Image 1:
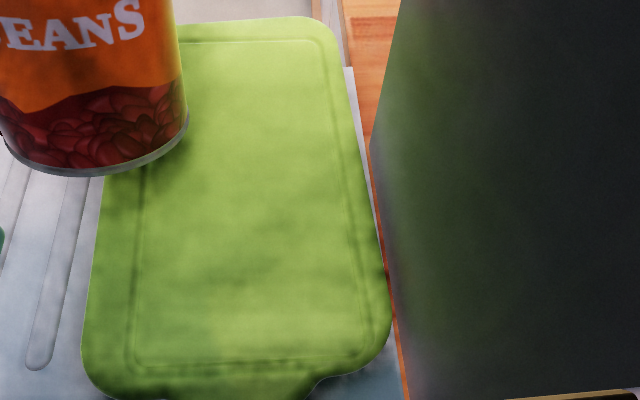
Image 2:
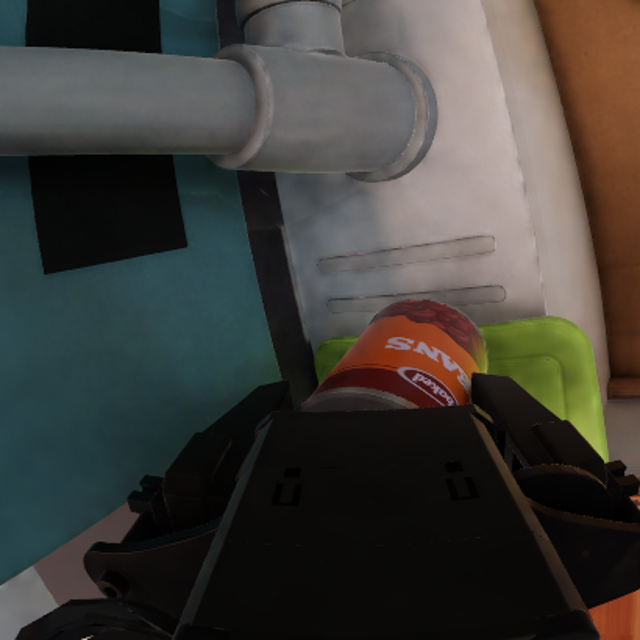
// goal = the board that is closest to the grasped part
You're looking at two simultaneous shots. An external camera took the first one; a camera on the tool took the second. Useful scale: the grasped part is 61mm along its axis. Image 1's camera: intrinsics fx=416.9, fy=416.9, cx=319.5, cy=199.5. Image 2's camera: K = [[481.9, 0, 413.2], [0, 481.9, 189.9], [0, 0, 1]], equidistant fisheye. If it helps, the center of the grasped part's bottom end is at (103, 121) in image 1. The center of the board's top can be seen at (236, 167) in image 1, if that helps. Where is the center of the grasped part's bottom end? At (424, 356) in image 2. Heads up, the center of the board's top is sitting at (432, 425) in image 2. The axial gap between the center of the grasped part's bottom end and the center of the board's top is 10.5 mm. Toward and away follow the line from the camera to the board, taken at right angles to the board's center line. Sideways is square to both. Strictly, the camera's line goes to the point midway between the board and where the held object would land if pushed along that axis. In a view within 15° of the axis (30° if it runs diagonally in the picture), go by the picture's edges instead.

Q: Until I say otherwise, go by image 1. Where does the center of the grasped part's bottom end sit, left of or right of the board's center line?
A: left

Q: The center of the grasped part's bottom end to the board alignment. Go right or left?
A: right

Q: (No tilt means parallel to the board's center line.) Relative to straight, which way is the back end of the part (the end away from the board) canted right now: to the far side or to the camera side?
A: Far side

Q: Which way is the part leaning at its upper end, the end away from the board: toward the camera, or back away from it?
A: Back away from it

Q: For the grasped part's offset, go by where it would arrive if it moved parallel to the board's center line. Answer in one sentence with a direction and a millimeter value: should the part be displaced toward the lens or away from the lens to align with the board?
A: It should be displaced 23.3 mm toward the lens.

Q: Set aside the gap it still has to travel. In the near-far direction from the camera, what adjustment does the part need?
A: Move it nearer the camera.

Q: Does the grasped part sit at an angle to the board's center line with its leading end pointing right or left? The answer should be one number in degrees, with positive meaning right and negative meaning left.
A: -12

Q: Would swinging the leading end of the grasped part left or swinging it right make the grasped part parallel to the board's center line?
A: right
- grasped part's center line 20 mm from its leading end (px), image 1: (81, 50)
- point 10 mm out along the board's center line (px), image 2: (420, 438)
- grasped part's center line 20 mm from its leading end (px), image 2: (410, 385)
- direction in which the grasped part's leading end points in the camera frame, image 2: [0.23, -0.13, 0.96]
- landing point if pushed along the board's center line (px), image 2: (438, 346)
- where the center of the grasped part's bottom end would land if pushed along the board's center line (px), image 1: (118, 145)

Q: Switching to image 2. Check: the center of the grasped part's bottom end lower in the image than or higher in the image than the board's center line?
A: higher
